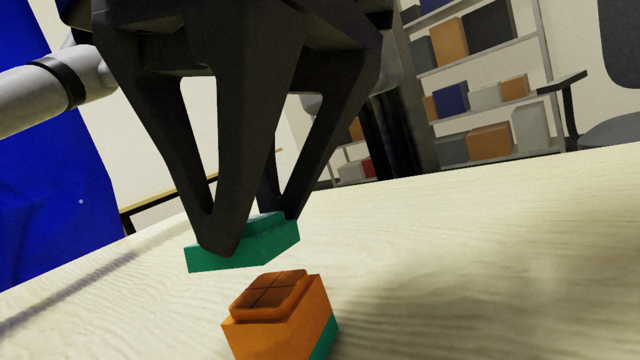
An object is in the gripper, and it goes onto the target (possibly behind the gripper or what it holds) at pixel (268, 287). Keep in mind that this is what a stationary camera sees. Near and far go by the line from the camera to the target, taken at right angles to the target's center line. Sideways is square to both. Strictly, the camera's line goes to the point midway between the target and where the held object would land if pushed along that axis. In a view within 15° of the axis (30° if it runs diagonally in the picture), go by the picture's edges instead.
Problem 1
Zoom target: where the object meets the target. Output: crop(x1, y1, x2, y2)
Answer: crop(180, 180, 360, 360)
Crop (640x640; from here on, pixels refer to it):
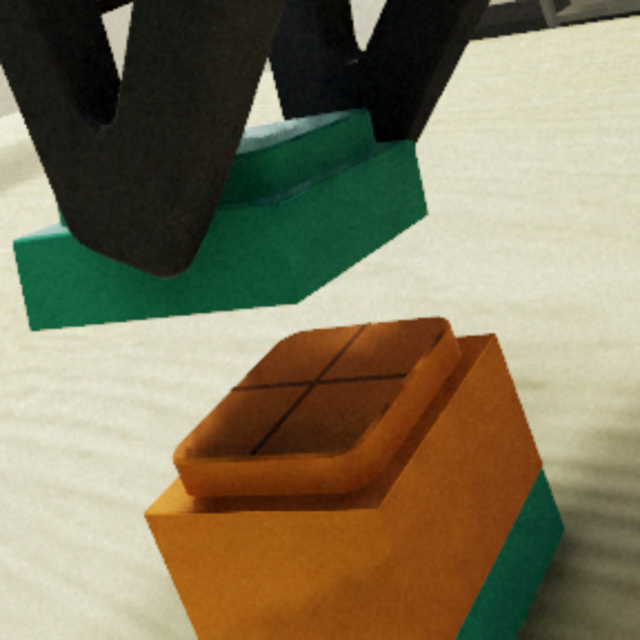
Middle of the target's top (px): (314, 382)
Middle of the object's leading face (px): (245, 268)
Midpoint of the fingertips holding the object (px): (250, 216)
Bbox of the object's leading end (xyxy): [28, 214, 429, 332]
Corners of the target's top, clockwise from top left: (286, 328), (458, 310), (351, 453), (156, 461)
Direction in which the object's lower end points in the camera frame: [0.20, 0.98, 0.01]
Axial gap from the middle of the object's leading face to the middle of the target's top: 17.5 mm
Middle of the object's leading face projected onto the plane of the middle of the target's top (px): (300, 406)
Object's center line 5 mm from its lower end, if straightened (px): (228, 228)
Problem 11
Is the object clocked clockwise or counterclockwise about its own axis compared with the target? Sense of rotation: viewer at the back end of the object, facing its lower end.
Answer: Counterclockwise
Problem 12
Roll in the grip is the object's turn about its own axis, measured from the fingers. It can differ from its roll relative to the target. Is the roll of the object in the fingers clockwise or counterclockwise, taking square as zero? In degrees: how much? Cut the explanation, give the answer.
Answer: 12 degrees counterclockwise
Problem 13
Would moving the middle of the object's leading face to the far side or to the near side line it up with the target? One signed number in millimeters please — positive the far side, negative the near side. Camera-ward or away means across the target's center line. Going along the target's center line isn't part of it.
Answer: 4.1
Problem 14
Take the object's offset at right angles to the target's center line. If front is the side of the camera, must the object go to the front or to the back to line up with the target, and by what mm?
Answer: To the back, 4.1 mm.
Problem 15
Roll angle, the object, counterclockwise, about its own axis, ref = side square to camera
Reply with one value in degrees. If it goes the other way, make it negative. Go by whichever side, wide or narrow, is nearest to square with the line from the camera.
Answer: -35
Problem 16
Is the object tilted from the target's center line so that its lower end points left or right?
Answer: Left
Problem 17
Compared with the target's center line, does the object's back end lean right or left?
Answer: Right
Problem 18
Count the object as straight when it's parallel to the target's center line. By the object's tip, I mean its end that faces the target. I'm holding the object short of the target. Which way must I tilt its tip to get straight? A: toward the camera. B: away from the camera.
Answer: B
